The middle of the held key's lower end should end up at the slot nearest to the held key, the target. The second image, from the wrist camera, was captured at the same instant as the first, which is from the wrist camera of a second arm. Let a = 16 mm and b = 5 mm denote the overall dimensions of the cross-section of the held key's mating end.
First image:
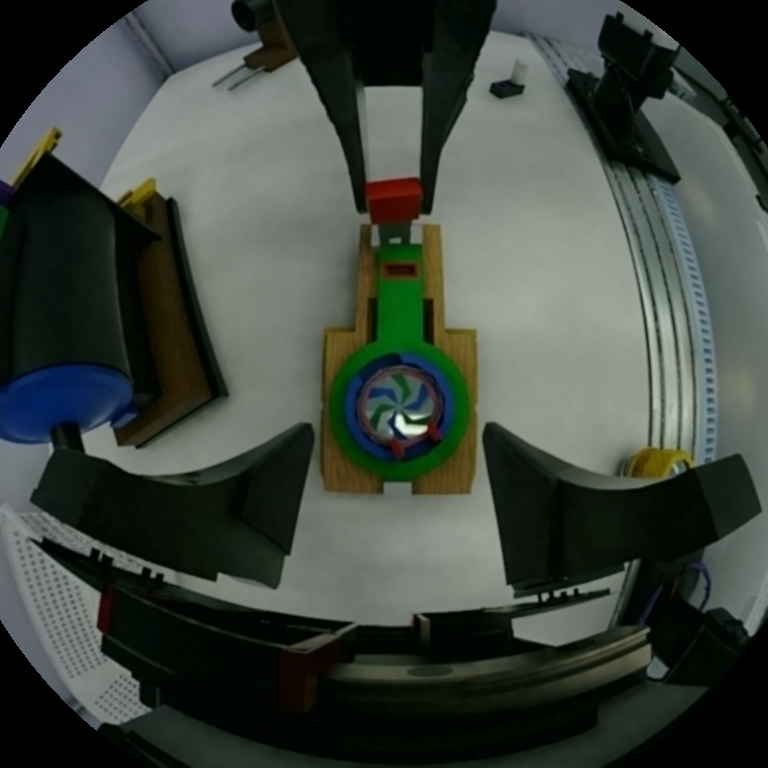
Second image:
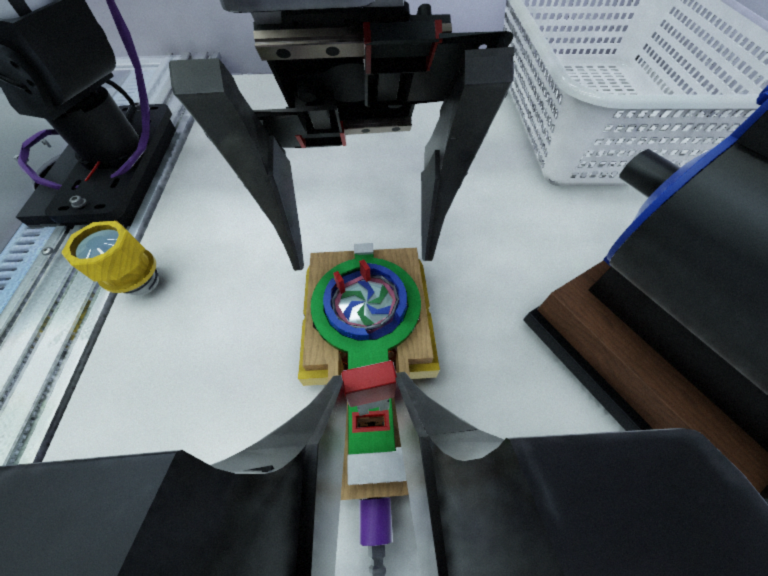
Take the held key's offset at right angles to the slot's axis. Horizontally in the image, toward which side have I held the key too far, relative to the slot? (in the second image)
The right.
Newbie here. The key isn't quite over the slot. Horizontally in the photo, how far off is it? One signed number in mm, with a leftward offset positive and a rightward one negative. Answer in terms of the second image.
-3 mm
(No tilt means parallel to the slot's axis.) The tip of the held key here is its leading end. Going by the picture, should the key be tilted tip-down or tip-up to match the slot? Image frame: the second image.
tip-up
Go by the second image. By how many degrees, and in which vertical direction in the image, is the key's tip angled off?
3° down
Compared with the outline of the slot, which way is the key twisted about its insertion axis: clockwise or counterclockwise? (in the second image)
It's twisted counterclockwise.
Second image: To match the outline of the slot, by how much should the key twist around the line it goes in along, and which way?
Clockwise, 9°.
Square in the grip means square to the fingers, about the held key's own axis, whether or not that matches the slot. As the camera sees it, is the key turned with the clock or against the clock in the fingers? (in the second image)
against
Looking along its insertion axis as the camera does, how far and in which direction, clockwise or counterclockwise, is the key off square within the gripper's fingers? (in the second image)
It's 10° counterclockwise off square in the fingers.
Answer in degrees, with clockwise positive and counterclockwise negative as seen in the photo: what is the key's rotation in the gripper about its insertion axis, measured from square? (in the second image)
-10°
